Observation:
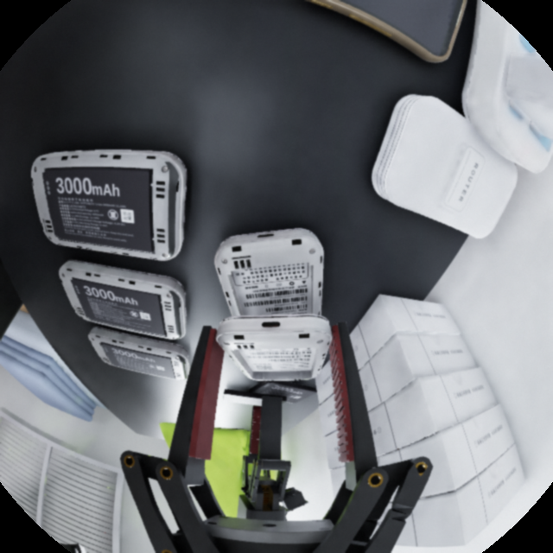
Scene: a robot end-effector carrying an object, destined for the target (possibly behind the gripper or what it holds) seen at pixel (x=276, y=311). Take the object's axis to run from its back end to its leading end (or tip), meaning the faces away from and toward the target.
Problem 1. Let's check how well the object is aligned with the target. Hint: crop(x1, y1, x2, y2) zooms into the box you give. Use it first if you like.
crop(120, 120, 410, 410)
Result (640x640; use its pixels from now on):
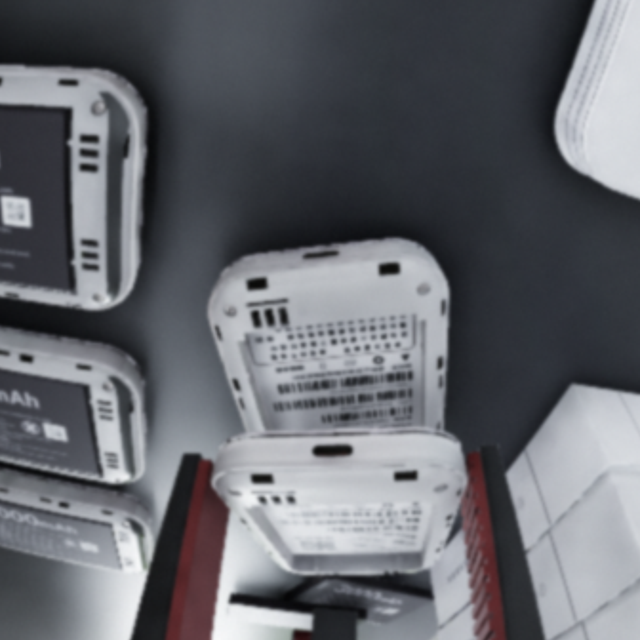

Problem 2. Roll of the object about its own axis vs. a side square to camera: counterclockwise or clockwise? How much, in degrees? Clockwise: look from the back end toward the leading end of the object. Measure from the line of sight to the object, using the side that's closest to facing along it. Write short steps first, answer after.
Across its leading end, its midline runs from [259, 501] to [441, 497]
Square to the camera, that would run from [258, 499] to [441, 499]
So it's rolled about 4° counterclockwise
Final answer: Counterclockwise, 4°

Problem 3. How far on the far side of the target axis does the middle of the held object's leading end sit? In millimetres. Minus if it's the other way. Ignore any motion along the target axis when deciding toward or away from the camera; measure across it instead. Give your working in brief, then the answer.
Leading end at [349, 501], target at [344, 421]
Gap along the axis ≈ 13.6 mm
Pushed straight on, it lands at [347, 467]
Its miss has a component of 45.4 px farther from the camera
Scale that way ≈ 1.94 px/mm
Offset = 45.4 / 1.94 = 23.4 mm
Final answer: 23.4

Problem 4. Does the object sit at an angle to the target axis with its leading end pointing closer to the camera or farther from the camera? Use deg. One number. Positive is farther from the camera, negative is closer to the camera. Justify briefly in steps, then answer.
Leading end at [349, 501]
10 mm back along its center line: [349, 530]
If it were straight, that would be at [351, 527]
The difference has a component of 3.4 px farther from the camera
At about 1.55 px/mm, that's 3.4 / 1.55 = 2.2 mm
Its back end leans asin(2.2 / 10) = 13° that way, so its leading end points closer to the camera
Final answer: -13
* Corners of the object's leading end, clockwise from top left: [211, 426], [461, 418], [430, 540], [287, 543]
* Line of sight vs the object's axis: 70°
